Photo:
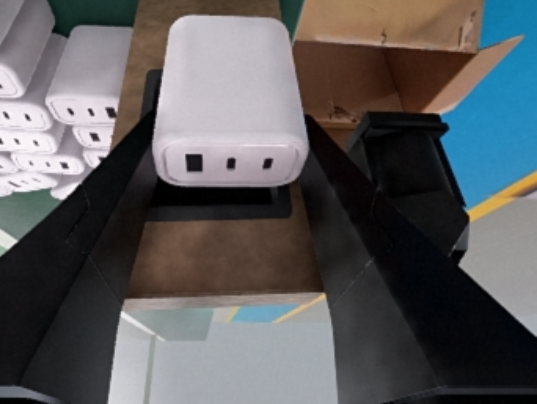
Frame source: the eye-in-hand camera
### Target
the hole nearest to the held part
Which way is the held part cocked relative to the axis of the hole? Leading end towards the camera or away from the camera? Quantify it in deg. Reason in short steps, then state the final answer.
If it were straight, the held part would be seen about 31° from end-on
It's seen about 35° from end-on
Its rear end leans 35 - 31 = 4° away from the camera, so its leading end points towards the camera
Final answer: Towards, 4 deg
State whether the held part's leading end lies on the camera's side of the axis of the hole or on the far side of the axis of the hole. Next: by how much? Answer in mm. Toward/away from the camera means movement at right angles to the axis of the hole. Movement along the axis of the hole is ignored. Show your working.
Leading end at (227, 121), hole at (210, 133)
Gap along the axis ≈ 10.4 mm
Pushed straight in, it lands at (227, 135)
Its miss has a component of 1.4 px towards the camera
Scale that way ≈ 2.28 px/mm
Offset = 1.4 / 2.28 = 0.6 mm
Final answer: Camera's side, 0.6 mm
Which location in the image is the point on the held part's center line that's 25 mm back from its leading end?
(230, 76)
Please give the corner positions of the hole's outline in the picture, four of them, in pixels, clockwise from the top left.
(155, 78), (265, 77), (278, 203), (139, 206)
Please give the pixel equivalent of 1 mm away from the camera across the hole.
2.3
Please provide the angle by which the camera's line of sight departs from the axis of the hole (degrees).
29 deg
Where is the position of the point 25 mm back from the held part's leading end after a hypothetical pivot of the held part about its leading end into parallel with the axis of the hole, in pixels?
(229, 80)
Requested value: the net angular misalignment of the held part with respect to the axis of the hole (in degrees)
4 deg
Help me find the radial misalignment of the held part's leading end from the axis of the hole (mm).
6.5 mm
